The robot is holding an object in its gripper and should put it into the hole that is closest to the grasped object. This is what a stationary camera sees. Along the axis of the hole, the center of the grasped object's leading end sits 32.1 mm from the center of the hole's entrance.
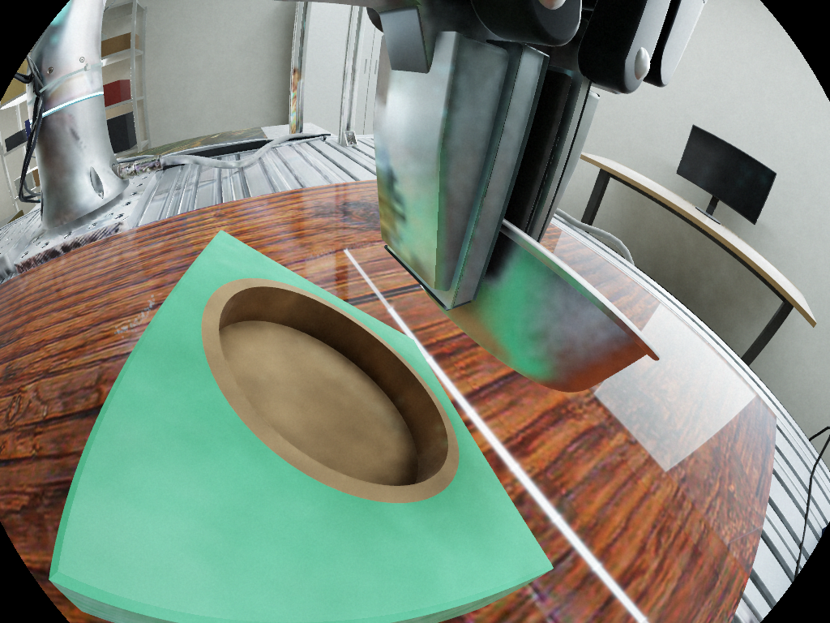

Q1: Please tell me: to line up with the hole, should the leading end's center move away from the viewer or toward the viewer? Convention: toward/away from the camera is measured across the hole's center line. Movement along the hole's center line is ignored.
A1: toward

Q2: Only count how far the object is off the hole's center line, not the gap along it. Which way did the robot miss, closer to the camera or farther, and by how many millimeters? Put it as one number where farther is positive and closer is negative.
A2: +14 mm

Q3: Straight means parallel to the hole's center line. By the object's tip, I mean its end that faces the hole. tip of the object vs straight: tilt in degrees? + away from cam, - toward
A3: +9°

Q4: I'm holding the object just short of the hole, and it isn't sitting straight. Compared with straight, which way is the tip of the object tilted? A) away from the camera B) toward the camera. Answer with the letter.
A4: A

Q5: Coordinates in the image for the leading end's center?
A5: (495, 322)

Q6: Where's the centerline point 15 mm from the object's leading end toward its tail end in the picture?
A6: (529, 277)

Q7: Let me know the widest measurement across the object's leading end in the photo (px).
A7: 205

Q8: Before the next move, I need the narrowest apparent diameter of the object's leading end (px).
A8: 50

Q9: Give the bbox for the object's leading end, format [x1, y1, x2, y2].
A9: [408, 262, 570, 396]

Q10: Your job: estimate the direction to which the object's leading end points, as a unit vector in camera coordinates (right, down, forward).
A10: [-0.53, 0.77, 0.34]

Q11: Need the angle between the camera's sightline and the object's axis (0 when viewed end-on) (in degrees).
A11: 77

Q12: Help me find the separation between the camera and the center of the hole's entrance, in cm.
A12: 8.2 cm

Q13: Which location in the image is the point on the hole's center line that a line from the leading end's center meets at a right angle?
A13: (425, 269)

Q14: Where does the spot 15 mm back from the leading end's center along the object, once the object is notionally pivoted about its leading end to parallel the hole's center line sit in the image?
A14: (530, 279)

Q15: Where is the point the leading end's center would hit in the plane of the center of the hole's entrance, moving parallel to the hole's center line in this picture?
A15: (420, 405)

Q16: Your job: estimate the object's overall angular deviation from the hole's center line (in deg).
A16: 10
